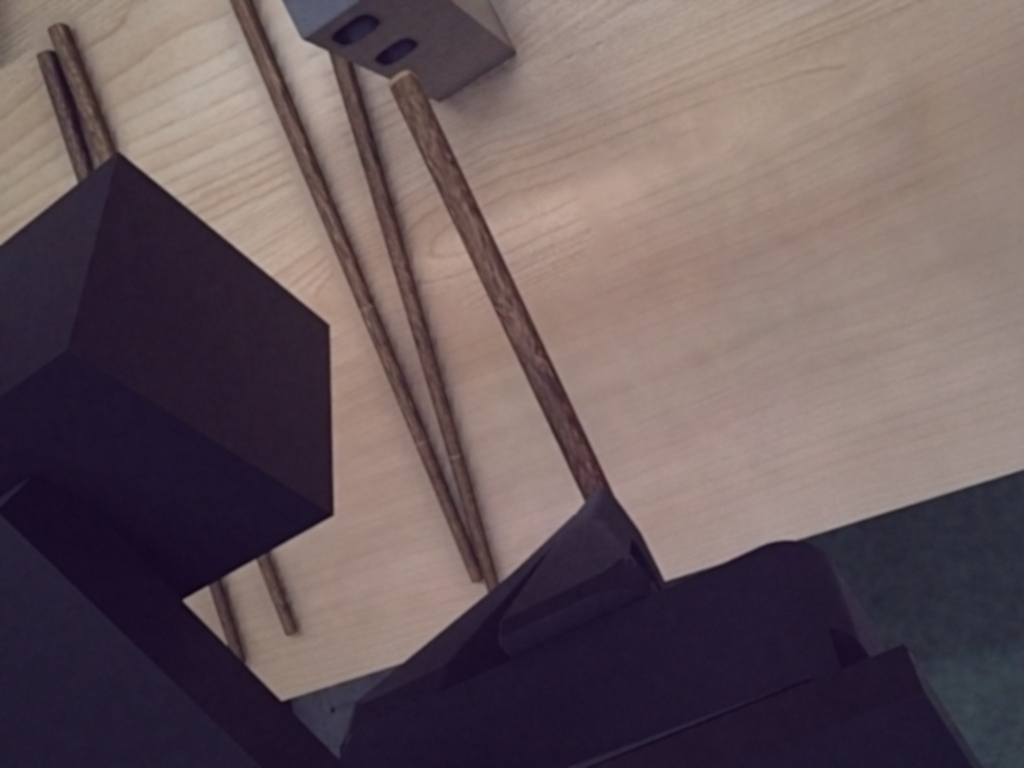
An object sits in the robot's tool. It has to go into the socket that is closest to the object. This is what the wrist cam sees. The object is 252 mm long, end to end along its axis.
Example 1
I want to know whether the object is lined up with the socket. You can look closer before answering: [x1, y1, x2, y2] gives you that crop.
[240, 0, 490, 250]
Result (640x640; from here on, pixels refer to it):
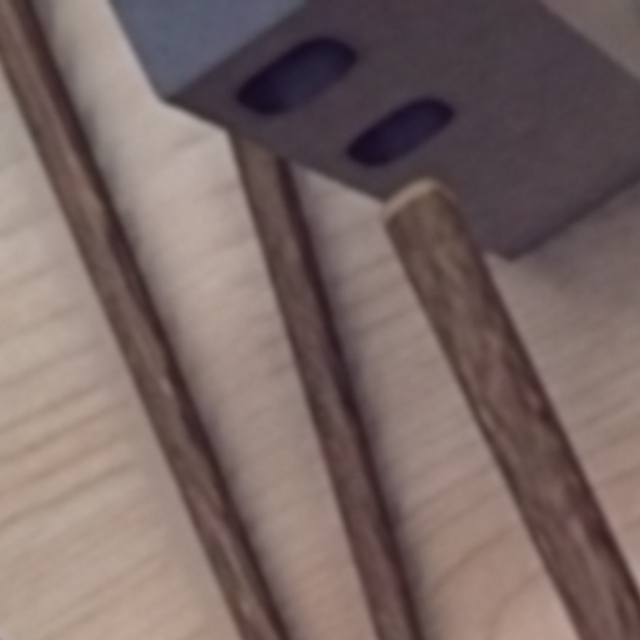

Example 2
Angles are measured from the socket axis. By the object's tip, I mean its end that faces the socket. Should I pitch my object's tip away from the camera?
No.

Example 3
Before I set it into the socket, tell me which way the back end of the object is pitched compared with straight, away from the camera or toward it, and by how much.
Toward the camera by 18°

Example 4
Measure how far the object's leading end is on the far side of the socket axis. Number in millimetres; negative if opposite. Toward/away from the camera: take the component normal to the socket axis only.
0.2

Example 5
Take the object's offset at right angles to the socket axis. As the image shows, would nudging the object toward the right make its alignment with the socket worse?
Yes
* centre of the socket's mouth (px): [297, 77]
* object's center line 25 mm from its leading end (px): [507, 400]
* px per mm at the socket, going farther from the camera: 4.2
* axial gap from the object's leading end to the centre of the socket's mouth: 16.9 mm
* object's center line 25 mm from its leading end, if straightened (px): [528, 427]
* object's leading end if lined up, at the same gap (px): [373, 227]
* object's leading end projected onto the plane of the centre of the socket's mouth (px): [340, 55]
